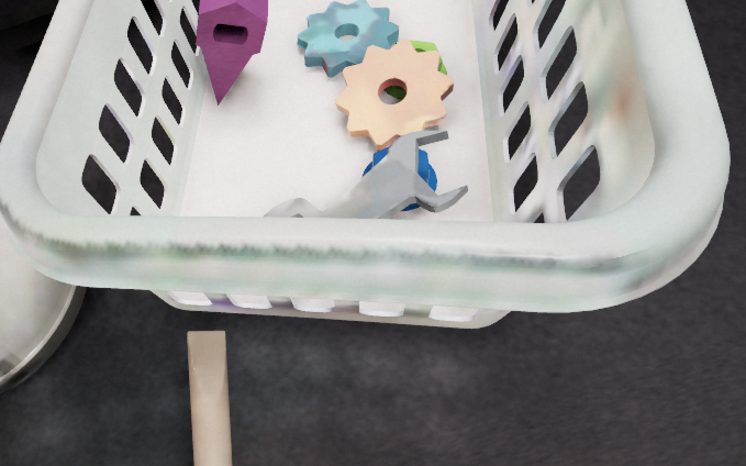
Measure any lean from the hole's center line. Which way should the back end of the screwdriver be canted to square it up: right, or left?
It should be canted left.

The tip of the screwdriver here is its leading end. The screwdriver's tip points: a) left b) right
a

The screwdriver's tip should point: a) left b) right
b

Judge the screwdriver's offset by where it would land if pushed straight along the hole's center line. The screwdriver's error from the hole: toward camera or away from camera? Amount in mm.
Toward camera, 2 mm.

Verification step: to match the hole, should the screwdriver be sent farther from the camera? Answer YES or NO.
YES

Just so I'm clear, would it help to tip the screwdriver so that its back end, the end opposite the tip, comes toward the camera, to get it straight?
Yes

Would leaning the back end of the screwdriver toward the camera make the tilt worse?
No

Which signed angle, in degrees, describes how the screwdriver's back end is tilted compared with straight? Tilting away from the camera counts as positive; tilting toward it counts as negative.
+5°
